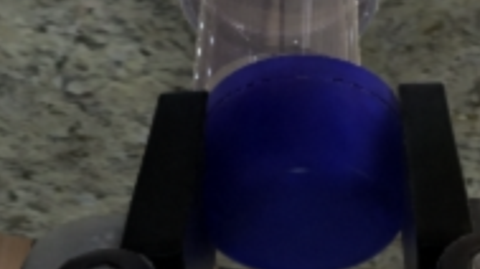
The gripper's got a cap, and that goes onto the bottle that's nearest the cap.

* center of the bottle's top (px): (276, 100)
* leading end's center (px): (302, 119)
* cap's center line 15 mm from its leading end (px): (302, 203)
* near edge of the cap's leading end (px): (304, 53)
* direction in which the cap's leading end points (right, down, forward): [-0.04, -0.75, 0.66]
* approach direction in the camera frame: [-0.03, -0.77, 0.64]
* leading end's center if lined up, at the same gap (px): (276, 108)
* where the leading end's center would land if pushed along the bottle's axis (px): (302, 111)

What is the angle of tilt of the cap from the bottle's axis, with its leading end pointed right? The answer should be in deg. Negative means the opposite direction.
0

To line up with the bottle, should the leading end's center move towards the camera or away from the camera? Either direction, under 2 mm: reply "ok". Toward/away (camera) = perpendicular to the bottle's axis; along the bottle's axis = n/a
towards

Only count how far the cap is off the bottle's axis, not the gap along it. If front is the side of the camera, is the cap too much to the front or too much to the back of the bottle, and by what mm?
Too much to the back, 2.7 mm.

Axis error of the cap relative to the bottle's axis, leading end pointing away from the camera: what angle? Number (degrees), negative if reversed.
1

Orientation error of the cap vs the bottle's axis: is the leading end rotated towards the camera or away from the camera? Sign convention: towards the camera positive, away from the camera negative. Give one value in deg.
-1
